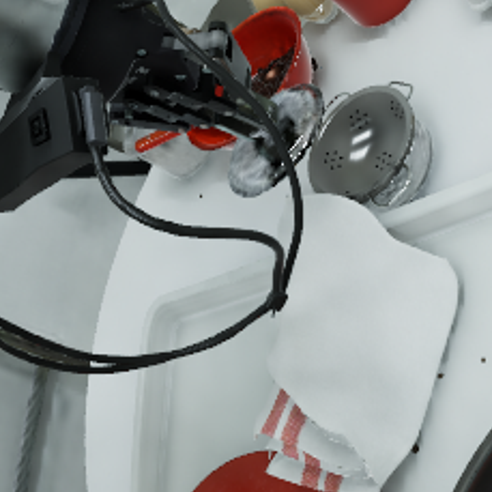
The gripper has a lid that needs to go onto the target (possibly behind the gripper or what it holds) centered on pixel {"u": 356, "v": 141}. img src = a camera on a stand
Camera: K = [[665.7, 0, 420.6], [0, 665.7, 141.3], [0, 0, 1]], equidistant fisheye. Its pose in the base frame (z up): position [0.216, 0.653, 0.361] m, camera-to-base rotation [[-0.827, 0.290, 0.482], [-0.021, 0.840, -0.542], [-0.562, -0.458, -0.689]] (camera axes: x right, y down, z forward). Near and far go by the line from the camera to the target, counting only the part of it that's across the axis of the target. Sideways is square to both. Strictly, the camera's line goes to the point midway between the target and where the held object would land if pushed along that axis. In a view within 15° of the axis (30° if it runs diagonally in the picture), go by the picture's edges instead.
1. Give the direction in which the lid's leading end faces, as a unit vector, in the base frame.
[-0.04, 0.11, -0.99]
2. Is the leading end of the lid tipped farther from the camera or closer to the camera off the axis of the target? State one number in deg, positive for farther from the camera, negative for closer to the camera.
-6
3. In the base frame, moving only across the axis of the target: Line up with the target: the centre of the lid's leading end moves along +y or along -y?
-y
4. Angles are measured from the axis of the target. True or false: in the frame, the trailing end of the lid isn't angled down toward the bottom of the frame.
True
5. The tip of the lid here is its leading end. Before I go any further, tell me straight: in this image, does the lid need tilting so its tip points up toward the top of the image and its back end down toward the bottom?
Yes
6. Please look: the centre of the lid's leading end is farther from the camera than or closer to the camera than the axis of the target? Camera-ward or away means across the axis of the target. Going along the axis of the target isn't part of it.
Farther
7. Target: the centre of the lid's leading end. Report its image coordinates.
(274, 139)
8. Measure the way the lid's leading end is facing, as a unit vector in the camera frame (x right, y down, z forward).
[0.59, 0.54, 0.61]
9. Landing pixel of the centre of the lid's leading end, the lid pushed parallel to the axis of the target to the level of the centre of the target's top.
(323, 171)
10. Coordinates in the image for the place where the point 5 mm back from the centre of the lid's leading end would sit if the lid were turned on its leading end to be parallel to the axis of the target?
(270, 136)
